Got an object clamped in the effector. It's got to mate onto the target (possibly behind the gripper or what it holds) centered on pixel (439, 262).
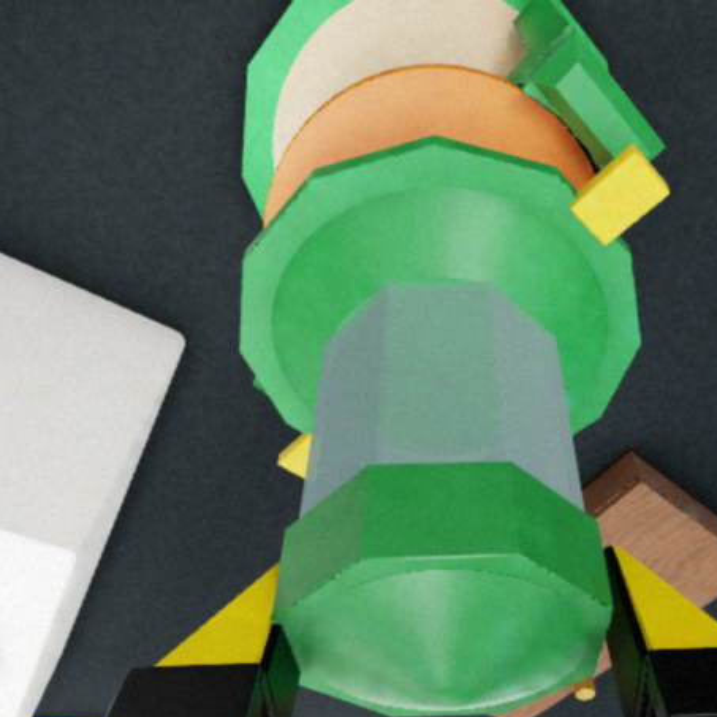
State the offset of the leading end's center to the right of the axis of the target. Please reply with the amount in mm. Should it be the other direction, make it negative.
0
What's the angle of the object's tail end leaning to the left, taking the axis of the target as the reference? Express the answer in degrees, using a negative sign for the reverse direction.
1.6
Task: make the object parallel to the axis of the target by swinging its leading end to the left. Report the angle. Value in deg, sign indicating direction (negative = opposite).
1.6
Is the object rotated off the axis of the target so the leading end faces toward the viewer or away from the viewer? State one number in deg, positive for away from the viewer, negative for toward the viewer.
-8.5
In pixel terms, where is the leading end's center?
(442, 336)
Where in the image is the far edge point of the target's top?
(447, 405)
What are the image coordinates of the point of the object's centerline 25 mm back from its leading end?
(442, 397)
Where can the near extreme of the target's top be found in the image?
(427, 66)
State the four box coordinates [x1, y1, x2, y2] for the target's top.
[263, 66, 608, 405]
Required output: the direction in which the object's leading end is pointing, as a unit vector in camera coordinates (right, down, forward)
[-0.04, -0.77, 0.63]
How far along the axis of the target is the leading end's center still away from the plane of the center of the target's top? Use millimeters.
45 mm
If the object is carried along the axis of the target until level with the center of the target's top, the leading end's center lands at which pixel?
(438, 266)
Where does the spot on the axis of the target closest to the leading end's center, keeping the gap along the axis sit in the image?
(443, 332)
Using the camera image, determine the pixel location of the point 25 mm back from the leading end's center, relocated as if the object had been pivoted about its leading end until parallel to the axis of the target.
(444, 386)
